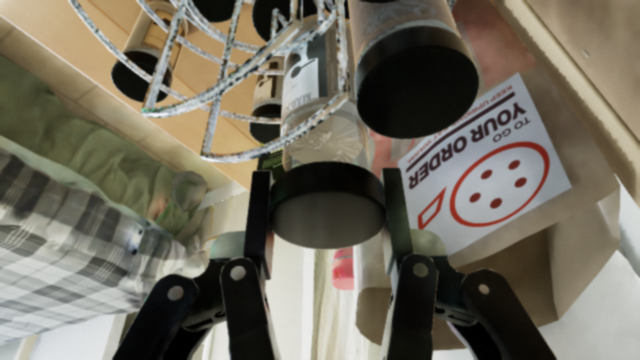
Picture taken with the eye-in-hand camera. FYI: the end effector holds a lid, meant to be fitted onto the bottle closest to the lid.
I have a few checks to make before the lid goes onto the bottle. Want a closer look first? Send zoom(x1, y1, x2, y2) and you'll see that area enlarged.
zoom(170, 0, 430, 260)
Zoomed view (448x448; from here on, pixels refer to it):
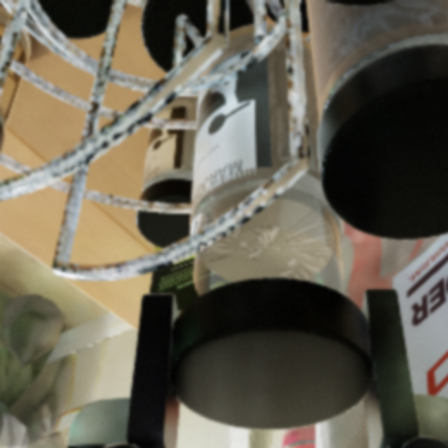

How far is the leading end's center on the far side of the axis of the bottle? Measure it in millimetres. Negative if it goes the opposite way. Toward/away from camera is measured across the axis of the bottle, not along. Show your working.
Leading end at x=270, y=338, bottle at x=267, y=247
Gap along the axis ≈ 36.7 mm
Pushed straight on, it lands at x=267, y=222
Its miss has a component of 24.6 px toward the camera
Scale that way ≈ 2.53 px/mm
Offset = 24.6 / 2.53 = 9.7 mm
So: -9.7
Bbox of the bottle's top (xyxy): [200, 198, 334, 288]
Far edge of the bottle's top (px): x=268, y=288
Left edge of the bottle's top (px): x=199, y=249
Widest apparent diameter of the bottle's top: 135 px
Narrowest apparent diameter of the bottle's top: 90 px
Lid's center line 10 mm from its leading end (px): x=271, y=376
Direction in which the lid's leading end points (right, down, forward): [-0.01, -0.80, 0.60]
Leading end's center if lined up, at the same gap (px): x=270, y=361
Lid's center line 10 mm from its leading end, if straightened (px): x=271, y=376
